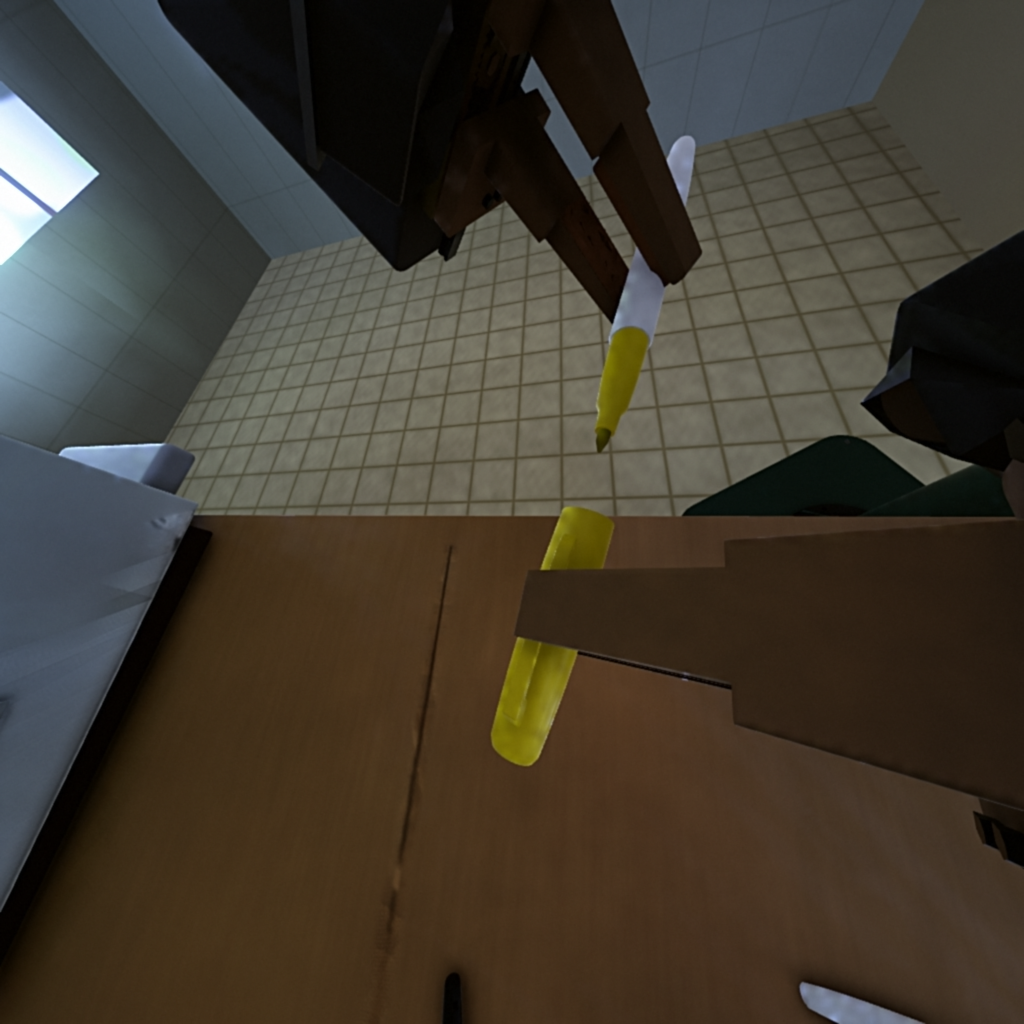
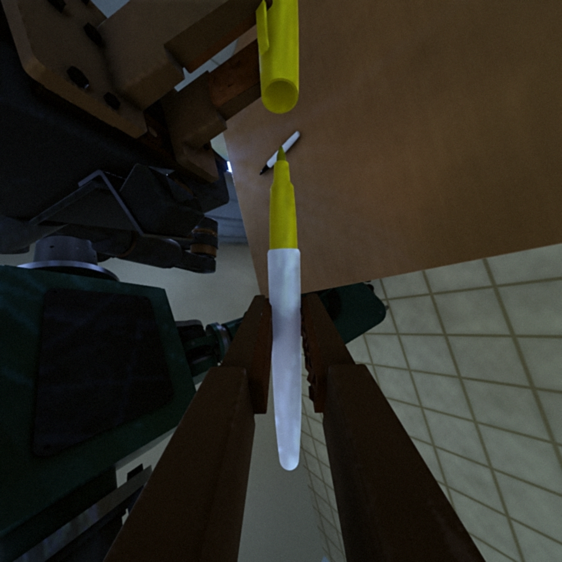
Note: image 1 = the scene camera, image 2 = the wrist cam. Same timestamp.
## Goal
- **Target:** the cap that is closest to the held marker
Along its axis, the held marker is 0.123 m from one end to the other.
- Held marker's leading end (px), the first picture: (599, 451)
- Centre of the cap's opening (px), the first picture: (587, 518)
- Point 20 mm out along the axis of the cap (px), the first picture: (609, 451)
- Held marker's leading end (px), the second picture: (280, 146)
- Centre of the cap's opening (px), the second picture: (279, 97)
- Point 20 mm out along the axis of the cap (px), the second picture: (281, 159)
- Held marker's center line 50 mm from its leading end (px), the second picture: (284, 287)
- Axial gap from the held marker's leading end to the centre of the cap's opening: 18 mm
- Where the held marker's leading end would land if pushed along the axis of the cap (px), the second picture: (279, 88)
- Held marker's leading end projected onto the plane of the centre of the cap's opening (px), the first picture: (578, 512)

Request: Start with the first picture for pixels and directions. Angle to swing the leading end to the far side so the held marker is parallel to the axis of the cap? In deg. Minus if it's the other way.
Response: -2.1

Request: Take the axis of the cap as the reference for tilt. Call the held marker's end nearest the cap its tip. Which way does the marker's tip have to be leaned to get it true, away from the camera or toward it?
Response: Toward

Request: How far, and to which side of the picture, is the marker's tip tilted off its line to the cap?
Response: 2.5° to the right

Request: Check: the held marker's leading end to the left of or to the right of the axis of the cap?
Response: Left

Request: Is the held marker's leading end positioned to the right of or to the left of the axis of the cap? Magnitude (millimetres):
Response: Left, 2 mm

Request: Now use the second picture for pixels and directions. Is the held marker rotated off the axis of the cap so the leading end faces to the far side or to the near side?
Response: Far side

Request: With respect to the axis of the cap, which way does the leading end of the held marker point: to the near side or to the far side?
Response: Far side
